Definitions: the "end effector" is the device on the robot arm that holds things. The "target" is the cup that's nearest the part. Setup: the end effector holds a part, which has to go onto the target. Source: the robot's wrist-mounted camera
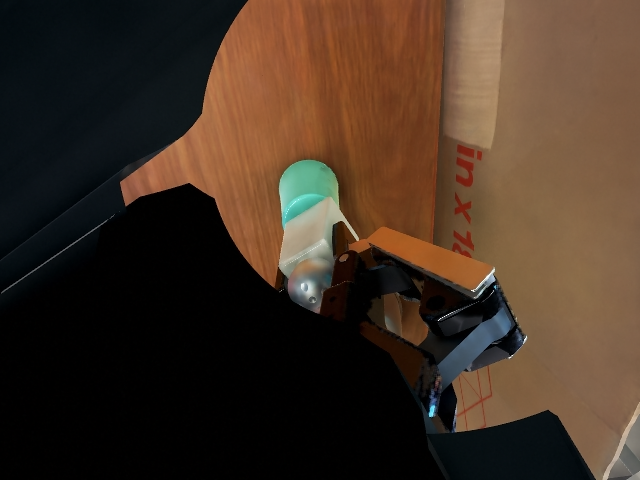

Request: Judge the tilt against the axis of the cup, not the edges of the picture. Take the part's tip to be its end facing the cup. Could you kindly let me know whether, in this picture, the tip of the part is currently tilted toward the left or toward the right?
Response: The tip is tilted toward the right.
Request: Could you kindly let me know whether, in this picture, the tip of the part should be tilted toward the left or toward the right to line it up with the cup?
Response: The tip should be tilted toward the left.
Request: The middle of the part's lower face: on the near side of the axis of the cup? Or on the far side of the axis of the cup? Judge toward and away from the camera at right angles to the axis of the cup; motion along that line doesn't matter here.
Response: Far side
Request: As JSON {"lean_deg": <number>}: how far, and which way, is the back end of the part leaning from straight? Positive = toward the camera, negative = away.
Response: {"lean_deg": 3.4}
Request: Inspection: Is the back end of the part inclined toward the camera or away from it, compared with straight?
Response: The back end is inclined 3.4° toward the camera.
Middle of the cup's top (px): [311, 222]
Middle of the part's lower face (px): [322, 230]
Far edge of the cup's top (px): [314, 247]
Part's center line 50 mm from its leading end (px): [317, 268]
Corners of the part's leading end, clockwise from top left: [284, 223], [330, 194], [359, 238], [315, 263]
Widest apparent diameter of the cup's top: 58 px
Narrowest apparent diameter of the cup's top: 53 px
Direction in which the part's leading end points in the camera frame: [0.06, -0.41, 0.91]
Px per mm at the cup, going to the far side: 1.4
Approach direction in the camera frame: [-0.06, -0.46, 0.89]
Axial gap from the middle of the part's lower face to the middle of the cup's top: 5.2 mm
